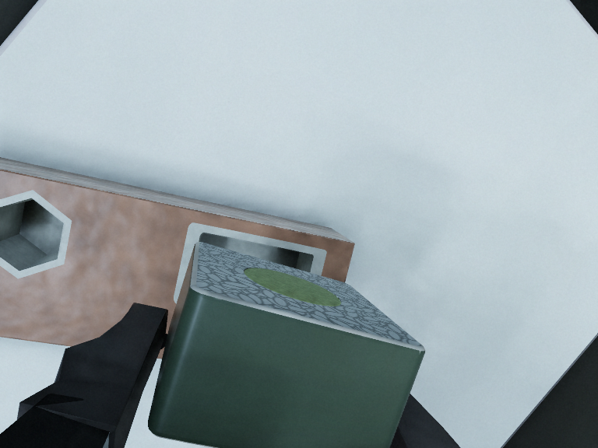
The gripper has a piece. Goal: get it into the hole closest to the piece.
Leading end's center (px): x=262, y=303
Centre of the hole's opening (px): x=251, y=276
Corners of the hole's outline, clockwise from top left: x=200, y=231, x=314, y=254, x=299, y=317, x=186, y=298
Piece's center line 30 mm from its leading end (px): x=281, y=366
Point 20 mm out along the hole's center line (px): x=256, y=294
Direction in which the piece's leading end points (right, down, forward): [-0.18, -0.16, 0.97]
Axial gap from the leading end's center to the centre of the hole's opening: 47.1 mm
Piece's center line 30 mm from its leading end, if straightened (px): x=280, y=365
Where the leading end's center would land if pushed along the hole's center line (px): x=248, y=257

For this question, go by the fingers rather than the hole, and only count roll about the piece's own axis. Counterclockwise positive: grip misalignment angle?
-2°

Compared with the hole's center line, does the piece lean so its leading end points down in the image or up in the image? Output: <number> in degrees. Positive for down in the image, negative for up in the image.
-1

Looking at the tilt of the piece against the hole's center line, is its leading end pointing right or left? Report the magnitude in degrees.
0 deg

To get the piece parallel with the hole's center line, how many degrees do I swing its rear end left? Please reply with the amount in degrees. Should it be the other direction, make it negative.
0

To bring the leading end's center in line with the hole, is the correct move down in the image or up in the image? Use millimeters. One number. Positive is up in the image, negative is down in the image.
-6.5

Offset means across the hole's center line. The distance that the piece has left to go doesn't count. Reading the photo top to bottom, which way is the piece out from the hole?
Toward the top

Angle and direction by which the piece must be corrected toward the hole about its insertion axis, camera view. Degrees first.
5° counterclockwise

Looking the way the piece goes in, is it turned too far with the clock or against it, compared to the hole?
With it
